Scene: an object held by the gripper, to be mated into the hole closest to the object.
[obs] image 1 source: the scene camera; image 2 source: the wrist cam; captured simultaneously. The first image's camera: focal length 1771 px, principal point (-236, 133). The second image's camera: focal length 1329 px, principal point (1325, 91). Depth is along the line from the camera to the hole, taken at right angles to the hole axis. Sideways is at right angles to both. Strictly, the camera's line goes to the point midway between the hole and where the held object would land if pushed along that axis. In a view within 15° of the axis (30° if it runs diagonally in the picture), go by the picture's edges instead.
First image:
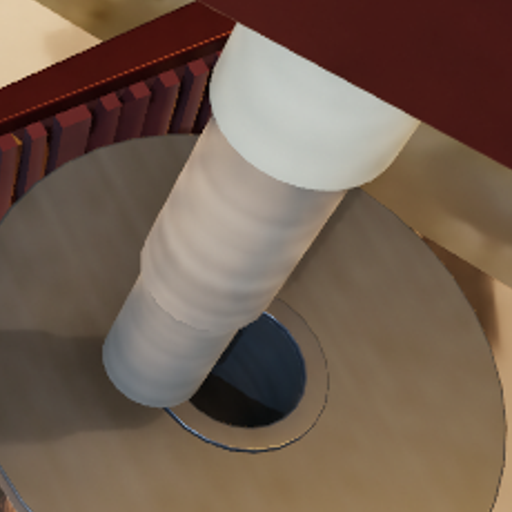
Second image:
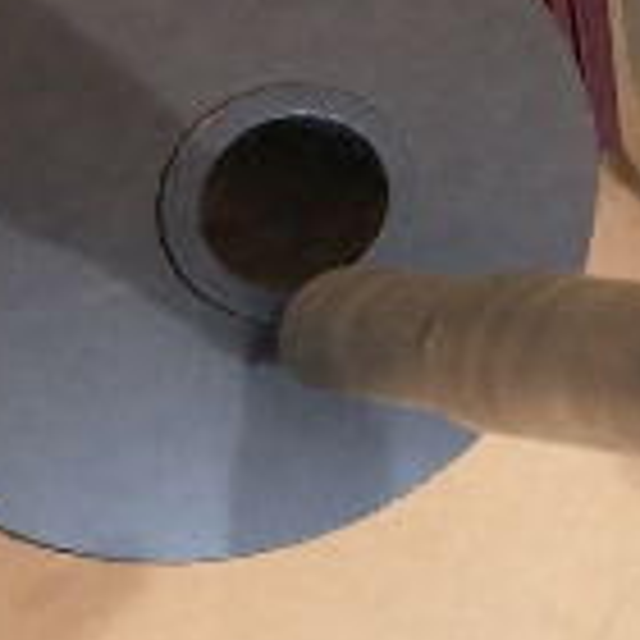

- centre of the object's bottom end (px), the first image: (150, 365)
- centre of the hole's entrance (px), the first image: (236, 362)
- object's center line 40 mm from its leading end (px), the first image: (284, 142)
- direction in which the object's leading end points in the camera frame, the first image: [-0.08, 0.55, 0.83]
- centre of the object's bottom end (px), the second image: (339, 327)
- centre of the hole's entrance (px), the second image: (300, 201)
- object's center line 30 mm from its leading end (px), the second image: (610, 363)
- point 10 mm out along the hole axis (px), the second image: (383, 206)
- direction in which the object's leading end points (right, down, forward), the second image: [-0.92, -0.02, 0.38]
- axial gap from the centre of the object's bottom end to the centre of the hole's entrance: 2.9 mm
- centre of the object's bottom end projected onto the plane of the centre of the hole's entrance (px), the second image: (316, 324)
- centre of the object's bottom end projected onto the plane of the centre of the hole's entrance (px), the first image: (142, 377)
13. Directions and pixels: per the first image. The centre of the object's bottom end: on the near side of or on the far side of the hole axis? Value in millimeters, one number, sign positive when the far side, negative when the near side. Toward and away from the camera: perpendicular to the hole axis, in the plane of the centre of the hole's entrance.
-7.6
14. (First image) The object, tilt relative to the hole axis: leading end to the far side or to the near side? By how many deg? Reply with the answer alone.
0°
